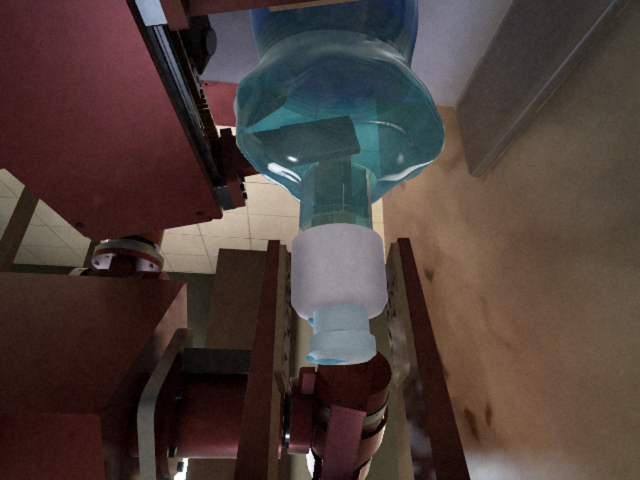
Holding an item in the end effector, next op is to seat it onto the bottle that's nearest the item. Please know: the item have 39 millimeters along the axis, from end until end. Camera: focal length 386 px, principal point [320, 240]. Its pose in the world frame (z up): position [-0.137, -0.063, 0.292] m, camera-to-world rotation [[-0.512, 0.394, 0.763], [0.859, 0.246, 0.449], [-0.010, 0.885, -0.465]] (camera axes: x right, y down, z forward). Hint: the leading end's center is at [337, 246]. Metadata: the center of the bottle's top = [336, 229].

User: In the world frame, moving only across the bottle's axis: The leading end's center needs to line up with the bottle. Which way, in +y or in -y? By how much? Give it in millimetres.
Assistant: 1.0 mm -y
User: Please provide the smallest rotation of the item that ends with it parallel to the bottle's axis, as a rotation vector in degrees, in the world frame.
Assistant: [1, 1, 0]
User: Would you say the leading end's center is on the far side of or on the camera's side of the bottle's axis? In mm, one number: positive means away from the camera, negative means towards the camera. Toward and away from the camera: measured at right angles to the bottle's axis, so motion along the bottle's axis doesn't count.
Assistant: 1.6
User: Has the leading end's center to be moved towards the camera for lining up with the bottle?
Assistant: yes
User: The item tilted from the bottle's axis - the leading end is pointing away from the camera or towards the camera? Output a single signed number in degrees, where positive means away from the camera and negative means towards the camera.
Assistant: -0.1
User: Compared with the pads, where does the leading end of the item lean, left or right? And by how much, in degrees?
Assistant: 0.1° right
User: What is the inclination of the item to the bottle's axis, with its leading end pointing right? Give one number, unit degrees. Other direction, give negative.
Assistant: -1.5
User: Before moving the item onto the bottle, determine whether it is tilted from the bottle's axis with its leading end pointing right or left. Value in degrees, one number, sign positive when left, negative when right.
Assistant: 1.5
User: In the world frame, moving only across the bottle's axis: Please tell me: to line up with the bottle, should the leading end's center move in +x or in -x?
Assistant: -x
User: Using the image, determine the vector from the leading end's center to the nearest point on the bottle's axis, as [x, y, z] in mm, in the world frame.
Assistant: [-1.3, -1.0, 0.0]
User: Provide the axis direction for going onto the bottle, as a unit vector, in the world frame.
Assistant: [0.00, 0.00, -1.00]
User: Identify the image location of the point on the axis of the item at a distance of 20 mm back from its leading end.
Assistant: [339, 302]
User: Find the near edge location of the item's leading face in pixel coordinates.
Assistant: [336, 223]
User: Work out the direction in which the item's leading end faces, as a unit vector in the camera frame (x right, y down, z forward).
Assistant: [-0.02, -0.89, 0.46]
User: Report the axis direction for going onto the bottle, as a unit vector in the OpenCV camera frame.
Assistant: [0.01, -0.89, 0.46]
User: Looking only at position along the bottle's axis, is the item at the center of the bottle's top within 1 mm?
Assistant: no
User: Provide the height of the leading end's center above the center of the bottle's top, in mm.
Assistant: 5.4
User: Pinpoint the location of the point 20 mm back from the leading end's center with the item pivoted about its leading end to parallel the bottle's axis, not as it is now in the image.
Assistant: [337, 302]
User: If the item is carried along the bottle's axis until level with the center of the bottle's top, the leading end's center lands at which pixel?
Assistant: [336, 232]
